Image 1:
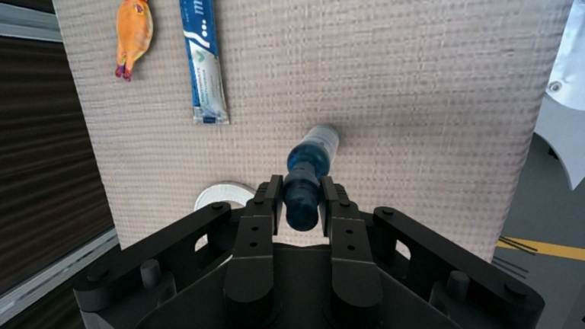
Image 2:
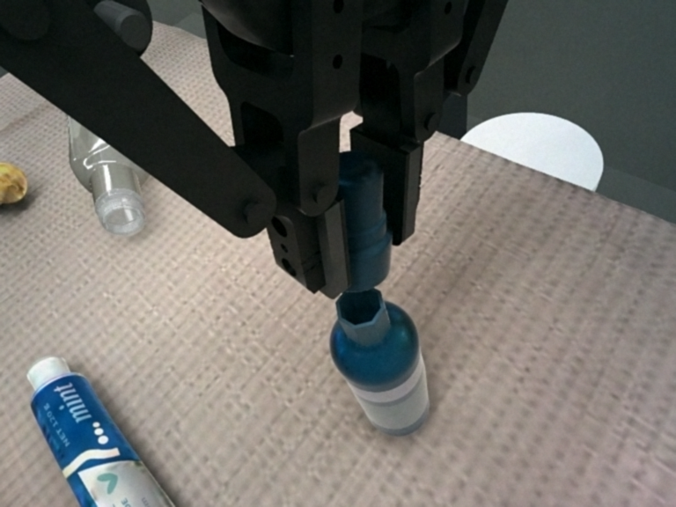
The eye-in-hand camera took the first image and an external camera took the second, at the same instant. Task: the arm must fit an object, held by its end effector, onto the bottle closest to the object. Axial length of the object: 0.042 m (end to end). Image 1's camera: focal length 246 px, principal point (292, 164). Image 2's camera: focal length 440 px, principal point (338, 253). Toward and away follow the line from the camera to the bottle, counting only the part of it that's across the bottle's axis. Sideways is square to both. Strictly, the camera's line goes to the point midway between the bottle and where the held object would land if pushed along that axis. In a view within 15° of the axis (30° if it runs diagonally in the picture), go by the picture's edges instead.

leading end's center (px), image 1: (301, 185)
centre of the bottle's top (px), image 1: (299, 179)
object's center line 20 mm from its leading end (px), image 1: (300, 198)
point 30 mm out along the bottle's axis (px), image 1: (288, 196)
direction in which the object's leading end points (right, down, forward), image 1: [0.04, -0.32, 0.95]
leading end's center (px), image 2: (354, 266)
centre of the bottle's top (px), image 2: (359, 305)
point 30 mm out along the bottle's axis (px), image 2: (342, 262)
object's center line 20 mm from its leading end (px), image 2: (351, 224)
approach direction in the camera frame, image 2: [0.22, 0.55, 0.81]
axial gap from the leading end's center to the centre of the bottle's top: 0.0177 m
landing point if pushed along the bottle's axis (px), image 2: (363, 291)
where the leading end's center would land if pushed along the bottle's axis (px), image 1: (306, 176)
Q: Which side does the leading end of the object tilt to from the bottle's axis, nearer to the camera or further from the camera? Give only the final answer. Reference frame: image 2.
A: nearer
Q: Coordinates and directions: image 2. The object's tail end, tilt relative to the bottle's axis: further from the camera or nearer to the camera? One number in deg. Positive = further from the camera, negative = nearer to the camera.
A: 6.6
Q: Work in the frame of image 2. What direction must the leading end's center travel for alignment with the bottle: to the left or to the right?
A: left
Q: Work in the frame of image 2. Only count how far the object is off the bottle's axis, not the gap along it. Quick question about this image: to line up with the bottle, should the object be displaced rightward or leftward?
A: It should be displaced leftward.
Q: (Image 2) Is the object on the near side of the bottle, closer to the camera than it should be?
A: No
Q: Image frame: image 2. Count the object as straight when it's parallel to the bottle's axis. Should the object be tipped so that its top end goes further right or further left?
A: left
